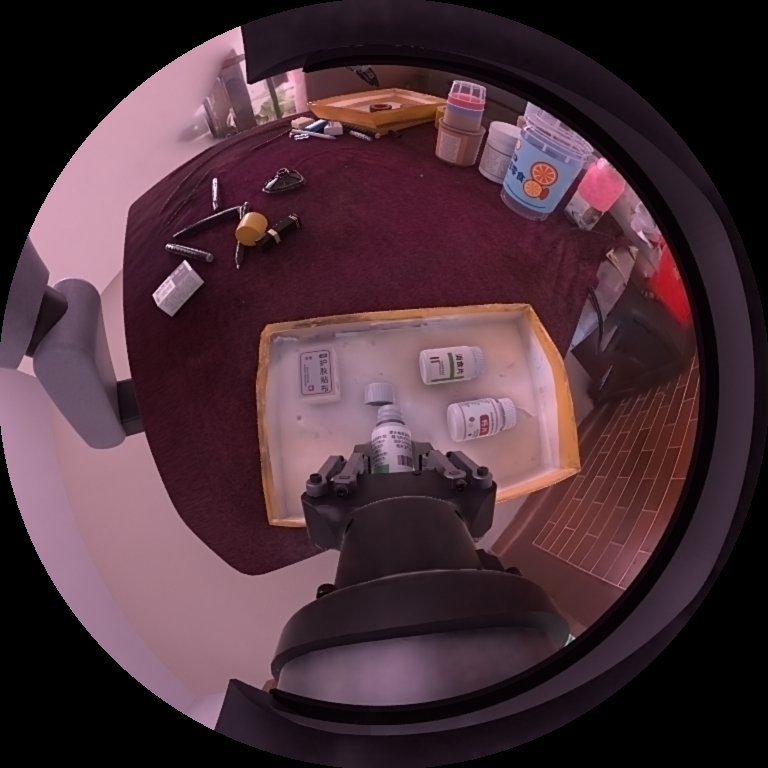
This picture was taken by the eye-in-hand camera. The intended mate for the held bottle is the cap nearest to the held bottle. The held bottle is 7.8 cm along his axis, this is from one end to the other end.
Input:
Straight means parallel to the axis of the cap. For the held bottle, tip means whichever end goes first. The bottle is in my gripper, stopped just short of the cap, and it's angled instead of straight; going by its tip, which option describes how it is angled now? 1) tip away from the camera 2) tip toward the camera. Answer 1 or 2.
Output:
1

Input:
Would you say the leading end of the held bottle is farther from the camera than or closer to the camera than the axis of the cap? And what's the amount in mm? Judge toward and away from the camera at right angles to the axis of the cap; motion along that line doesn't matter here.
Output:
Hard to tell from this view: somewhere between 13.0 mm closer and 10.0 mm farther. I'd look again from closer, or from another side.
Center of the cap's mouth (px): (379,403)
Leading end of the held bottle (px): (389,410)
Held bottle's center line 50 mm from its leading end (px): (392,462)
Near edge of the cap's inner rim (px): (379,401)
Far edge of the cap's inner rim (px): (380,405)
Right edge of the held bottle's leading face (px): (401,410)
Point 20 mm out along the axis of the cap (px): (380,424)
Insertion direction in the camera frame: [-0.03, -0.97, 0.24]
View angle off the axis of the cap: 80.4 degrees
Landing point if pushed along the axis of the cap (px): (389,402)
